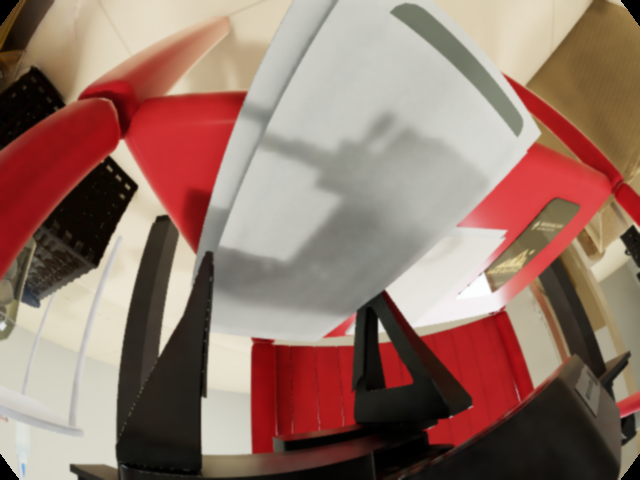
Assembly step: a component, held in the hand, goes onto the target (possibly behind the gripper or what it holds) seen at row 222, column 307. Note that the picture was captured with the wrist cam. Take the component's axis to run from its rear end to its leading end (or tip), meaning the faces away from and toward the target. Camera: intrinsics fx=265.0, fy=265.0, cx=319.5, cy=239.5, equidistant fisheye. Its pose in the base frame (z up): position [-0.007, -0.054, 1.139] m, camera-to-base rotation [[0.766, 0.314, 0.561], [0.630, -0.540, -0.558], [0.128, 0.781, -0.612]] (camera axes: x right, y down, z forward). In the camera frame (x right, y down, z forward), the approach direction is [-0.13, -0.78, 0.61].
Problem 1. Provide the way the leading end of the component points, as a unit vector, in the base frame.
[0.01, -0.05, -1.00]
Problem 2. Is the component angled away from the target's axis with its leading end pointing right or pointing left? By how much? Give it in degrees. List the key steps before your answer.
Leading end at (329, 255)
10 mm back along its center line: (334, 276)
If it were straight, that would be at (333, 277)
The difference has a component of 0.7 px right
At about 2.68 px/mm, that's 0.7 / 2.68 = 0.3 mm
Its rear end leans asin(0.3 / 10) = 2° that way, so its leading end points left
So: Left, 2°
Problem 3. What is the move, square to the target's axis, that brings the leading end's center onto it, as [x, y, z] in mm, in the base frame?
[-5.6, -3.8, 0.0]
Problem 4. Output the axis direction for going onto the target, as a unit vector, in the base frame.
[0.00, 0.00, -1.00]
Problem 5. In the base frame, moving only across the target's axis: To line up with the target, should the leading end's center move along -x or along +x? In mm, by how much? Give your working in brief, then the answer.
Move right ≈ -6.6 mm, along [0.71, 0.70, 0.00]
Move to the far side ≈ -1.2 mm, along [0.70, -0.71, 0.00]
x: -6.6 × 0.71 + -1.2 × 0.7 = -5.5 mm
So: -x, 5.5 mm
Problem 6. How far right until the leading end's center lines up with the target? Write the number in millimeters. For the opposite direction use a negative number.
-6.6
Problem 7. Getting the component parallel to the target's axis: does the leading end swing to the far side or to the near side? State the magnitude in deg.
Near side, 3°
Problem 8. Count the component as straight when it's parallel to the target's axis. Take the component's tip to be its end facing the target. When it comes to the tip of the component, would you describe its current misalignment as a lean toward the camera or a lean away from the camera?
Away
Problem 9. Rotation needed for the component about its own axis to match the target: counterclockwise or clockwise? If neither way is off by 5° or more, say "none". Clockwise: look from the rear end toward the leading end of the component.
none
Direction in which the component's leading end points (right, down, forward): [-0.15, -0.75, 0.65]
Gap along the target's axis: 17.7 mm
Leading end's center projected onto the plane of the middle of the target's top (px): (323, 222)
